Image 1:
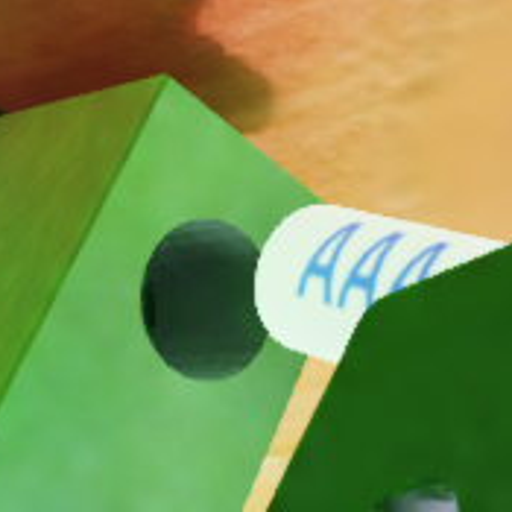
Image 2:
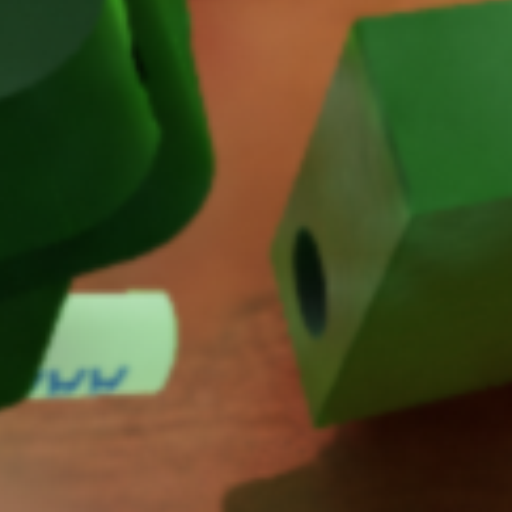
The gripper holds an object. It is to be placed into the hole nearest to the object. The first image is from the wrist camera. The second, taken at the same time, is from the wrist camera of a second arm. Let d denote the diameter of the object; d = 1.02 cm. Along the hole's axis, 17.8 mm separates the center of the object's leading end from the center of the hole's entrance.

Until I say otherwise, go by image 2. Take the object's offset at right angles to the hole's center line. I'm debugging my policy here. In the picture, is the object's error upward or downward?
Downward

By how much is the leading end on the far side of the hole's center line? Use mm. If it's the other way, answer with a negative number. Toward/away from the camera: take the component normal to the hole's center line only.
-3.1

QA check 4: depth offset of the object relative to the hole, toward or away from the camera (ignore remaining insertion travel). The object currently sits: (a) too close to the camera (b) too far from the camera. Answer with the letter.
a

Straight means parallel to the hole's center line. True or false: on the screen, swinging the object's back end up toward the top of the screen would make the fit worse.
True

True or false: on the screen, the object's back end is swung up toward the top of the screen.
True

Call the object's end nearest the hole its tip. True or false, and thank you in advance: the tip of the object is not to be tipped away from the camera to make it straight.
True

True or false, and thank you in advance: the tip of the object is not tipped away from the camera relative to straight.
False

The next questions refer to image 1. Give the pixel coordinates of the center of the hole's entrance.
[209, 299]

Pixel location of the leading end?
[311, 276]

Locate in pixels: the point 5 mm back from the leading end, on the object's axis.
[356, 289]

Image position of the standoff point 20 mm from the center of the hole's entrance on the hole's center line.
[379, 283]

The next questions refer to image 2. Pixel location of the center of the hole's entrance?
[309, 282]

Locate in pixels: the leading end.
[161, 341]

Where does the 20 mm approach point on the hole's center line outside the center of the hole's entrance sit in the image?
[132, 319]

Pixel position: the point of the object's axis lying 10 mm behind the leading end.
[69, 345]

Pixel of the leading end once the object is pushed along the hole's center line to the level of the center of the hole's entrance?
[320, 307]

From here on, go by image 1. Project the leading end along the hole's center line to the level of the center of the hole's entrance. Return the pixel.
[163, 291]
